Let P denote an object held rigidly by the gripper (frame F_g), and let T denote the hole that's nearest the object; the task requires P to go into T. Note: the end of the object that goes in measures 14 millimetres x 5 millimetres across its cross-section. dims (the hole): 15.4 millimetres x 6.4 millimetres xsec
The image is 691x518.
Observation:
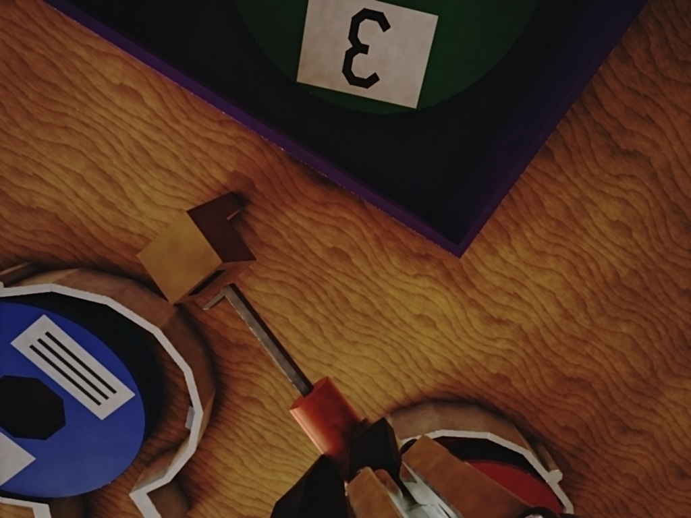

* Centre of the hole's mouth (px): x=206, y=282
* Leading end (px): x=217, y=294
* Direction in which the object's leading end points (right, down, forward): [-0.62, -0.78, 0.05]
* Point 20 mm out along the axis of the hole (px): x=237, y=326
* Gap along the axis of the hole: 5 mm
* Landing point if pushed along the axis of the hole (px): x=209, y=283
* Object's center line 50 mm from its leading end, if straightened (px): x=295, y=403
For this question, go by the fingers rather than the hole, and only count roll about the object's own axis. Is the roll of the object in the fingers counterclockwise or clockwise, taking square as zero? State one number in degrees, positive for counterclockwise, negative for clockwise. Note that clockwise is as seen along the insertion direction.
6
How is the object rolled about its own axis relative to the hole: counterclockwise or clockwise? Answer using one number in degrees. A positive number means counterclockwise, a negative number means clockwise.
-3
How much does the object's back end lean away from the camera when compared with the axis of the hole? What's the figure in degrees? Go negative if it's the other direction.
2
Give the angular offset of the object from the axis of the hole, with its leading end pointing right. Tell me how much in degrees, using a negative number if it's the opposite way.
-2
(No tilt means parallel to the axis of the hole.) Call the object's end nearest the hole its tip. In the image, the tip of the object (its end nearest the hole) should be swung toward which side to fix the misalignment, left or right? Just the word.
right
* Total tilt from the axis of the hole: 2°
